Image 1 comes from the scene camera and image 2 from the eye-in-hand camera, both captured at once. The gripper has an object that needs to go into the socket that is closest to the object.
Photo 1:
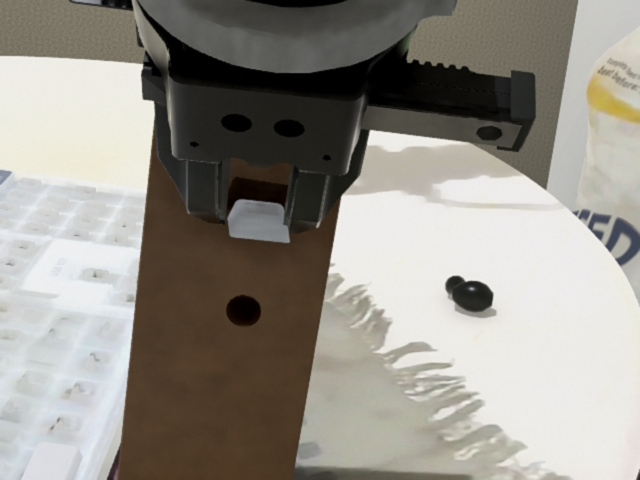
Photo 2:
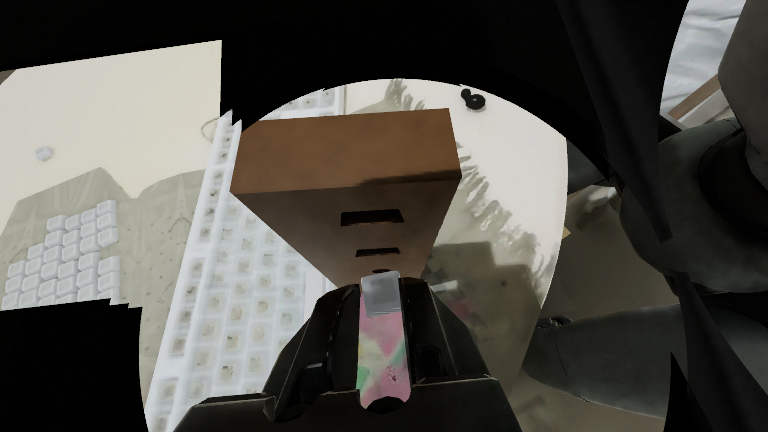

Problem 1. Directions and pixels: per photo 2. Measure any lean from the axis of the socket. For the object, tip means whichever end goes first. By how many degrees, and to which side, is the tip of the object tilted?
8° to the left
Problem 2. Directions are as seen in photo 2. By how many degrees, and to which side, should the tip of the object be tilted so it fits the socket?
8° to the right
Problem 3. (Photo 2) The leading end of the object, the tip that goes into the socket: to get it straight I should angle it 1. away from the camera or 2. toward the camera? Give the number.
2
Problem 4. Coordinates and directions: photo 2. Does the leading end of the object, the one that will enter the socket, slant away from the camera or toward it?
away
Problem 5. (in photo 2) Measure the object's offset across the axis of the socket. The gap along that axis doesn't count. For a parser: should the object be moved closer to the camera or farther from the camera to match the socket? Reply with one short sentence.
It should be moved closer to the camera.
